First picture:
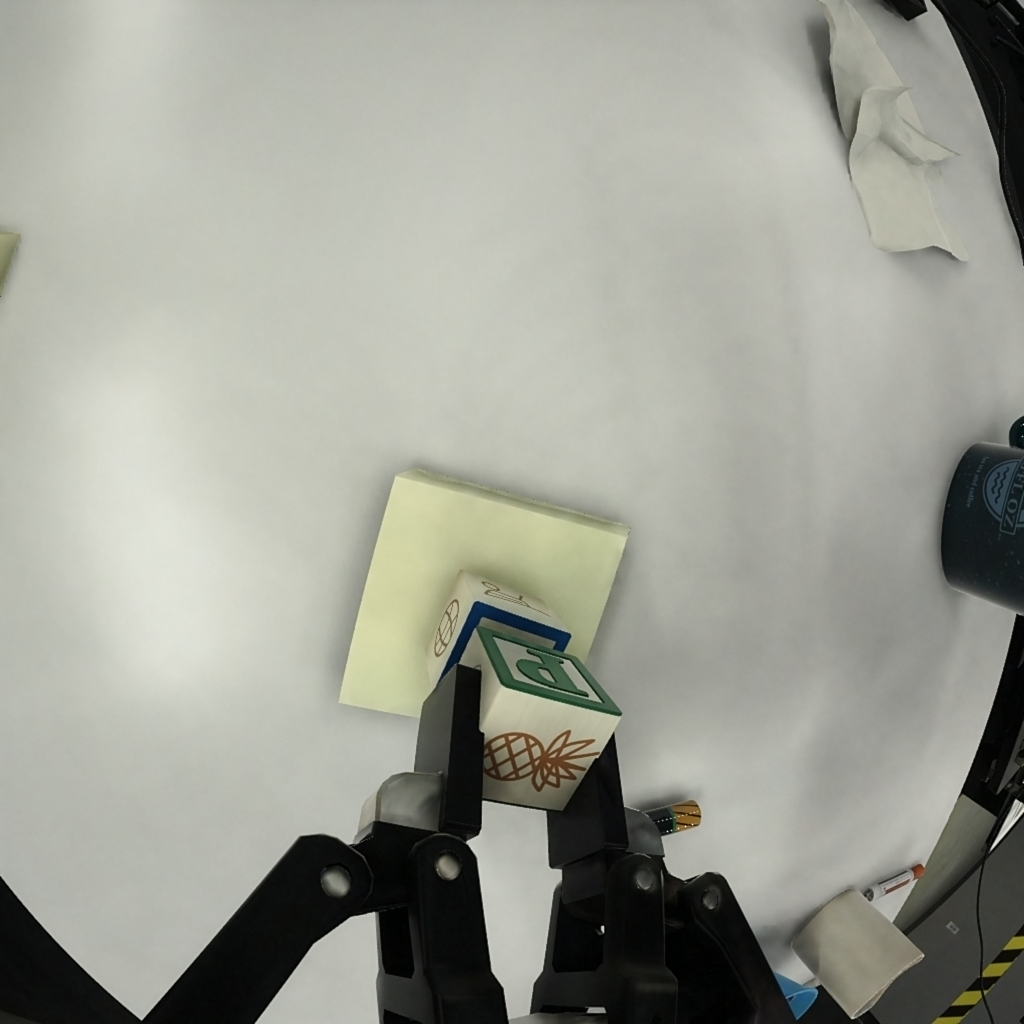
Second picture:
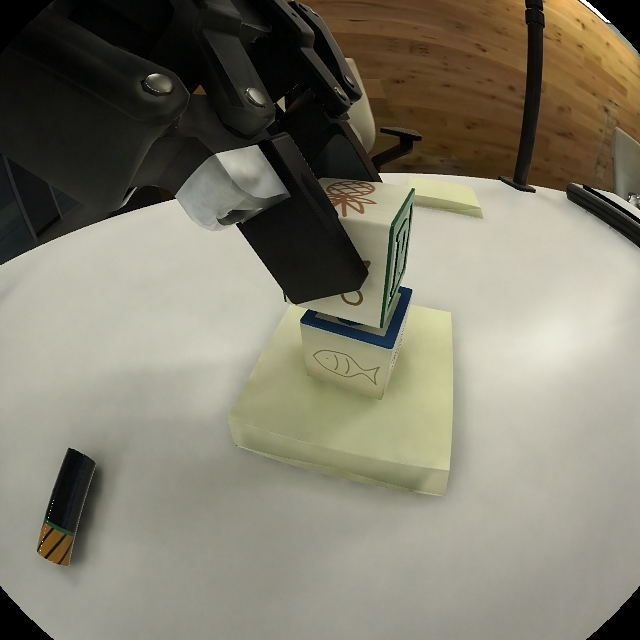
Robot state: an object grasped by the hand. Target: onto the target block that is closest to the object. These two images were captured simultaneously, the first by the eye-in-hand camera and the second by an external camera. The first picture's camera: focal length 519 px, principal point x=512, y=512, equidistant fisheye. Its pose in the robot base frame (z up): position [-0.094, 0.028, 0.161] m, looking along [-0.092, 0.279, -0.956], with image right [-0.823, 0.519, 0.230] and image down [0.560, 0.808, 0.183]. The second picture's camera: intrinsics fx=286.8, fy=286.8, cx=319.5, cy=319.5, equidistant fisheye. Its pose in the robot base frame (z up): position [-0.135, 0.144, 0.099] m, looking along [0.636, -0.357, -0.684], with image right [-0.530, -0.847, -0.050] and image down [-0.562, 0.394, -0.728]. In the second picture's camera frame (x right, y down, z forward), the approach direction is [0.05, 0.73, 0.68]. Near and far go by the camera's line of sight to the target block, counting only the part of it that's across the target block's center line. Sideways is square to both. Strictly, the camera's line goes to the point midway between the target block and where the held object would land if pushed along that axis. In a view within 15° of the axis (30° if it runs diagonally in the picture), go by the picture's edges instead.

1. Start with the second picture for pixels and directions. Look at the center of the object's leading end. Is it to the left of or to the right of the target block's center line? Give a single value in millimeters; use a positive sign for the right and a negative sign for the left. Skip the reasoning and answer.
-4
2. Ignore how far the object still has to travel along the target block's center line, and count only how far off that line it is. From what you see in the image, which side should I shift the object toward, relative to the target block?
The right
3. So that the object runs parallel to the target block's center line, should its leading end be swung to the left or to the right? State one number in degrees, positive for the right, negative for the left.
0
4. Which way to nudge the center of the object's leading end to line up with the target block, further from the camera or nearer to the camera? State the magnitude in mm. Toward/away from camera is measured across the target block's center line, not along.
1 mm nearer
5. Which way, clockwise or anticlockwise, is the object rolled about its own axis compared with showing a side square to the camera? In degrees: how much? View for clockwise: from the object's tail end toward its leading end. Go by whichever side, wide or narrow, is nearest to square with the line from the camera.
20° clockwise
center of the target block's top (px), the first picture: x=503, y=665
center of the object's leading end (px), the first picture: x=505, y=689
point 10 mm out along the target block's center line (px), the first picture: x=512, y=683
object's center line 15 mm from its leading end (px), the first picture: x=519, y=720
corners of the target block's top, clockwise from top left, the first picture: x=475, y=600, x=573, y=633, x=528, y=722, x=432, y=696
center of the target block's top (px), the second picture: x=360, y=303
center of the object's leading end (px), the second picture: x=349, y=286
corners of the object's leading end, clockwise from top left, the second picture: x=325, y=254, x=405, y=271, x=382, y=330, x=284, y=303
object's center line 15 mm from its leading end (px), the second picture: x=349, y=243
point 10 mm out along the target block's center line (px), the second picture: x=361, y=278
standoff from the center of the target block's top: 6 mm
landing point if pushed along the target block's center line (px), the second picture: x=349, y=302
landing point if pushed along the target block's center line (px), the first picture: x=499, y=678
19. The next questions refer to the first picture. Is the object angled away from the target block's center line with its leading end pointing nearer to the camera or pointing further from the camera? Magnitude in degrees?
1° nearer
